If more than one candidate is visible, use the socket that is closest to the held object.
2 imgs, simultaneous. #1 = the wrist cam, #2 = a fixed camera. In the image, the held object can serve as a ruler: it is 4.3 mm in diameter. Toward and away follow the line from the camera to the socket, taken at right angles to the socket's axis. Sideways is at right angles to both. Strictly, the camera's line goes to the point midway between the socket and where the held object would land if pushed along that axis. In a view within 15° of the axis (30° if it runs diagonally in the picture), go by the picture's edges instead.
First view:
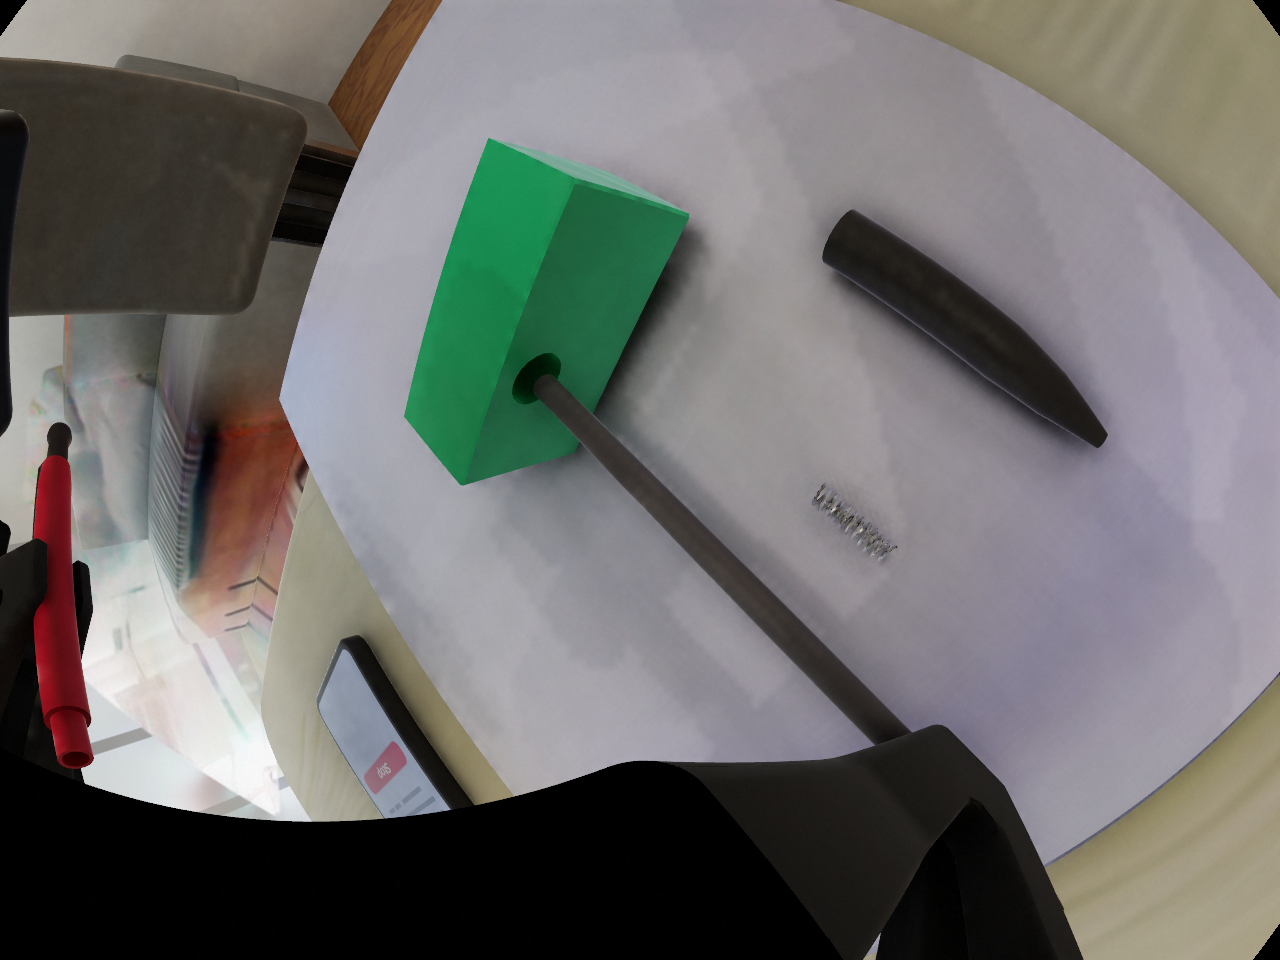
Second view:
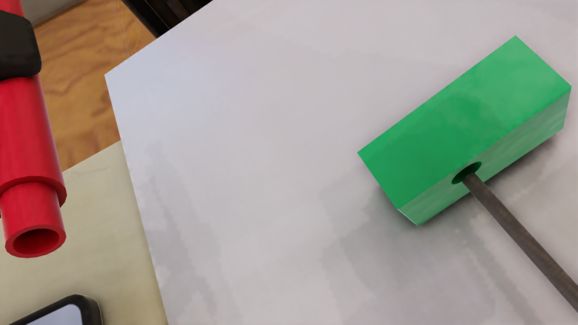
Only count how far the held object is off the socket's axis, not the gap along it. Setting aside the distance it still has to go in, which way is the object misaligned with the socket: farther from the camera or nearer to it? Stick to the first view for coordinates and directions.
Farther
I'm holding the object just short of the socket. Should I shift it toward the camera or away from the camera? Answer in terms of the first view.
I should shift it toward the camera.
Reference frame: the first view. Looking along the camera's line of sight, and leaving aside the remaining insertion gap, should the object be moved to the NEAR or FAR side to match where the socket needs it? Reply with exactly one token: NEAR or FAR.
NEAR
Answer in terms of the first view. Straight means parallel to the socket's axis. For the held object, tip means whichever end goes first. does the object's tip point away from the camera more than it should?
yes
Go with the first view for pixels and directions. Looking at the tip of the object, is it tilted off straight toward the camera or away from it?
Away
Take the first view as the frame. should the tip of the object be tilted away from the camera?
no
